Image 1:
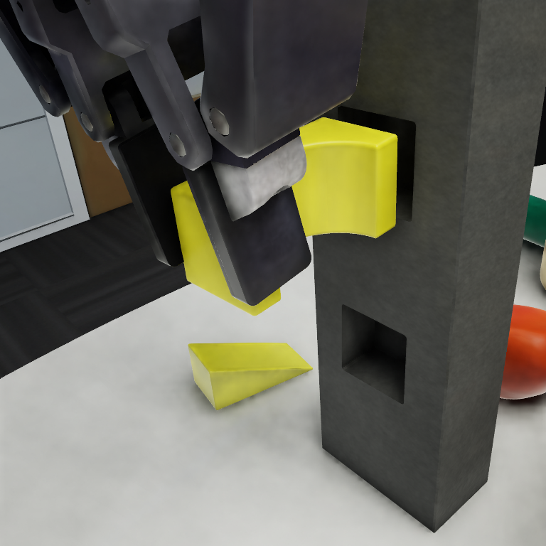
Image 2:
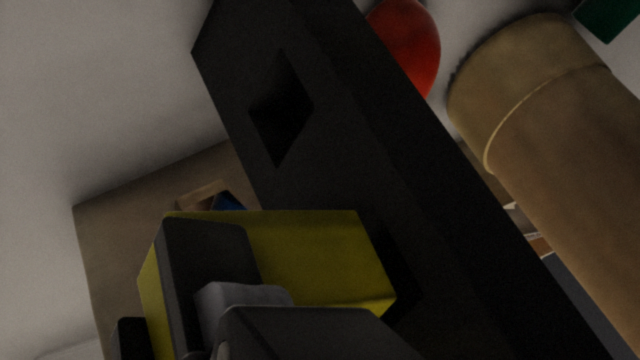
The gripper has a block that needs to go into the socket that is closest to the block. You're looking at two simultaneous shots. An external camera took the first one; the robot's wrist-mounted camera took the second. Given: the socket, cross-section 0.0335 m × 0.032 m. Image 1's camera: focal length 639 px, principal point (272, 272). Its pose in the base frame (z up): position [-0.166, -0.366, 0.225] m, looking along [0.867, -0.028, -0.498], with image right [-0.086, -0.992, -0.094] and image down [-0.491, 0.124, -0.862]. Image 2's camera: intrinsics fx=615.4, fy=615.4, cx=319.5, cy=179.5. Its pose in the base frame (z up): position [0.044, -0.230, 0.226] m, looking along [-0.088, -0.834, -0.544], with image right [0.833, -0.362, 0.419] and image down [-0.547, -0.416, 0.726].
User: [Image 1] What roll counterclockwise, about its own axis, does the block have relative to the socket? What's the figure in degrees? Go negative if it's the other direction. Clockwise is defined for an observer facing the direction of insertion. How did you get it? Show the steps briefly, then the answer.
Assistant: Across its leading end, its midline runs from (359, 123) to (360, 215)
Matched to the socket, that would run from (357, 123) to (361, 215)
So it's rolled about 1° clockwise
So: -1
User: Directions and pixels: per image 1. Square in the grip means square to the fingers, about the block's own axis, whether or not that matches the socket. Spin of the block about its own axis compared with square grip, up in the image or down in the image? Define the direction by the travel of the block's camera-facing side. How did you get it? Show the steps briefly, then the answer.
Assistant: Across its leading end, its midline runs from (359, 123) to (360, 215)
Square in the fingers, that would run from (353, 122) to (365, 217)
So it's rolled about 8° down in the image
So: down
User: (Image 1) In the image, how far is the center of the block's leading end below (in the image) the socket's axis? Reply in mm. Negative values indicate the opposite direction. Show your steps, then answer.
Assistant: Leading end at (359, 171), socket at (373, 163)
Gap along the axis ≈ 6.6 mm
Pushed straight in, it lands at (373, 165)
Its miss has a component of 1.4 px down in the image
Scale that way ≈ 3.17 px/mm
Offset = 1.4 / 3.17 = 0.4 mm
So: +0.4
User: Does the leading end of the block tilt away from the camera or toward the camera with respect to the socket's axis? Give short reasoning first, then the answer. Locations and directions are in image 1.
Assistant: If it were straight, the block would be seen about 47° from end-on
It's seen about 46° from end-on
Its rear end leans 47 - 46 = 1° toward the camera, so its leading end points away from the camera
So: away
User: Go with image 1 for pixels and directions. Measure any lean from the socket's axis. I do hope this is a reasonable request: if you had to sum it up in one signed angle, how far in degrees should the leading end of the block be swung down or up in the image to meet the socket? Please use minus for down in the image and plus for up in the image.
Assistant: -4°
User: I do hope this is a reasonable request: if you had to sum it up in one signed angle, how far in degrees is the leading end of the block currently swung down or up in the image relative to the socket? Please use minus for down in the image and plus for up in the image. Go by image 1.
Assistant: +4°
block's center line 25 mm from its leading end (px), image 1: (304, 202)
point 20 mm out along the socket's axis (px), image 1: (328, 183)
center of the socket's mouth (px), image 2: (370, 278)
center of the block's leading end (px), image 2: (353, 279)
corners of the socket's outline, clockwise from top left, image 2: (373, 204), (426, 295), (367, 352), (323, 264)
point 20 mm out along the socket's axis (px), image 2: (319, 284)
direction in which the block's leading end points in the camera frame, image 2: [0.82, 0.01, 0.57]
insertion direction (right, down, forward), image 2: [0.78, 0.02, 0.62]
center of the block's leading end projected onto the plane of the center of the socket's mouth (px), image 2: (369, 277)
